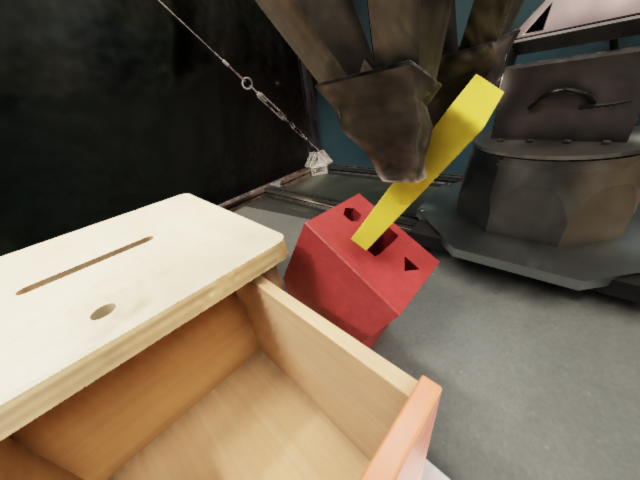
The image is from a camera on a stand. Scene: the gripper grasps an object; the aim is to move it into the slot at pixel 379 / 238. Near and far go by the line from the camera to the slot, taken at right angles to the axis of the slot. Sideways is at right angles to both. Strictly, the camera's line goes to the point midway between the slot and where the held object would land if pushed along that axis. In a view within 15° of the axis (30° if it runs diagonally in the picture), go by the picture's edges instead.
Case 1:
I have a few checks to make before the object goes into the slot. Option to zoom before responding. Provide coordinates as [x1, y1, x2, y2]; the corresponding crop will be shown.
[280, 0, 580, 300]
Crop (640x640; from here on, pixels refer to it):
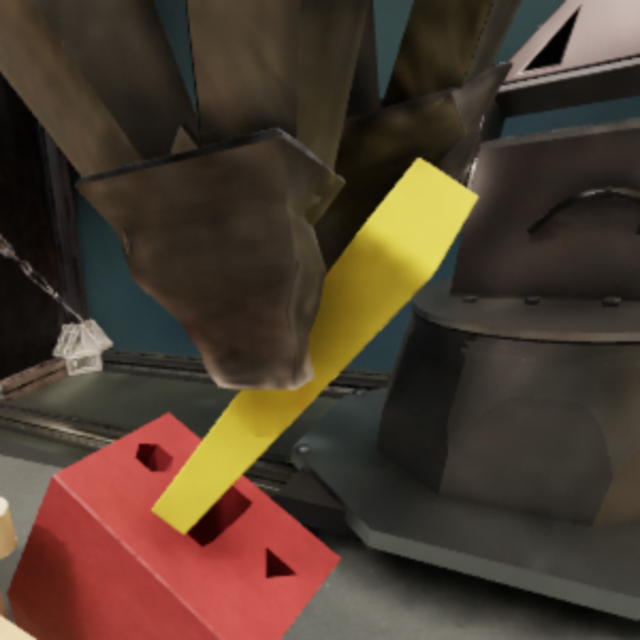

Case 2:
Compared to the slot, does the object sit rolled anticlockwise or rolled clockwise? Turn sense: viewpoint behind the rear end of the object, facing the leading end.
anticlockwise

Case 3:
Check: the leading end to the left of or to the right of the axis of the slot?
left

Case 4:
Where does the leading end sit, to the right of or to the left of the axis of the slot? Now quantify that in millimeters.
left, 7.4 mm

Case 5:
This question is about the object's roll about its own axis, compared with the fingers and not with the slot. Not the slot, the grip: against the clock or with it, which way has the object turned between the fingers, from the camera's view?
against

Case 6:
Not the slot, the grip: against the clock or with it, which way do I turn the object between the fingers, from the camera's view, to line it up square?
with

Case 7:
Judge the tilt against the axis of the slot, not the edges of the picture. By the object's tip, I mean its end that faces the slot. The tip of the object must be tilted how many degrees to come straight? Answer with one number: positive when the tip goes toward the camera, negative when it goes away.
+13°

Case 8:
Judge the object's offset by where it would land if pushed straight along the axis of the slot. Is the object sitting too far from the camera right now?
No

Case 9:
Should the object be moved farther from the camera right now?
Yes

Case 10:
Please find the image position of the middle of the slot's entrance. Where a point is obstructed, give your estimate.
(213, 509)

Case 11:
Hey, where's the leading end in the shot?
(190, 491)

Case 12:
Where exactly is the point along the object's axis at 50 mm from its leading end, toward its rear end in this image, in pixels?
(310, 348)

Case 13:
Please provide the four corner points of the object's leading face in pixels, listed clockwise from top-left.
(198, 449), (228, 471), (181, 537), (148, 513)

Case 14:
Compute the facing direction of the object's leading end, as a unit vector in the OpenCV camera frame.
[-0.22, 0.44, 0.87]

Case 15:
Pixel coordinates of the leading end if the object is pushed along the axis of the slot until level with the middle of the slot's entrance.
(174, 513)
